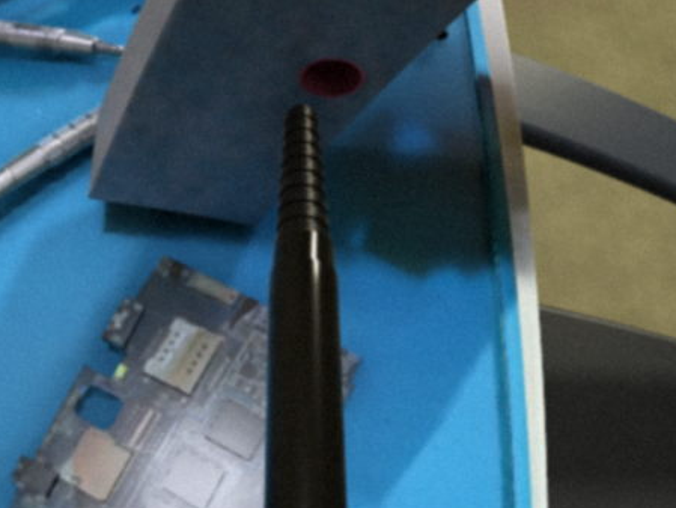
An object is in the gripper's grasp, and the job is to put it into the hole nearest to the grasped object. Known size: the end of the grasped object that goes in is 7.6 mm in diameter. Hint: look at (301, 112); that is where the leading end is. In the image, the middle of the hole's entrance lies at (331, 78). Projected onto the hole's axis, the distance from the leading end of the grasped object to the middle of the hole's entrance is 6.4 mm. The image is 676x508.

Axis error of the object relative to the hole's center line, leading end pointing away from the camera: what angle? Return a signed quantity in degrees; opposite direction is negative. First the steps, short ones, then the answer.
If it were straight, the object would be seen about 52° from end-on
It's seen about 43° from end-on
Its back end leans 52 - 43 = 9° nearer to the camera, so its leading end points further from the camera
=> 9
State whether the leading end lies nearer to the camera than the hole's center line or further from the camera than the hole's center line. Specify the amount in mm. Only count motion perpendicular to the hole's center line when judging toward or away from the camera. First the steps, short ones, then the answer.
Leading end at (301, 112), hole at (331, 78)
Gap along the axis ≈ 6.4 mm
Pushed straight in, it lands at (301, 89)
Its miss has a component of 10.9 px further from the camera
Scale that way ≈ 2.97 px/mm
Offset = 10.9 / 2.97 = 3.7 mm
=> further, 3.7 mm
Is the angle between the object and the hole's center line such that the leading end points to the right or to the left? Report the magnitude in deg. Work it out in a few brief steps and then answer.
Leading end at (301, 112)
50 mm back along its center line: (303, 313)
If it were straight, that would be at (301, 332)
The difference has a component of 2.7 px to the right
At about 5.79 px/mm, that's 2.7 / 5.79 = 0.5 mm
Its back end leans asin(0.5 / 50) = 1° that way, so its leading end points to the left
=> left, 1°
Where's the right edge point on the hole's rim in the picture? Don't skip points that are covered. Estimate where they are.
(361, 78)
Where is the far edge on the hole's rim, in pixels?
(331, 96)
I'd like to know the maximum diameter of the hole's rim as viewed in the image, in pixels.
60 px
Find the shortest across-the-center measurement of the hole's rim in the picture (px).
36 px
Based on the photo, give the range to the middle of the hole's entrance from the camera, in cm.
16.7 cm
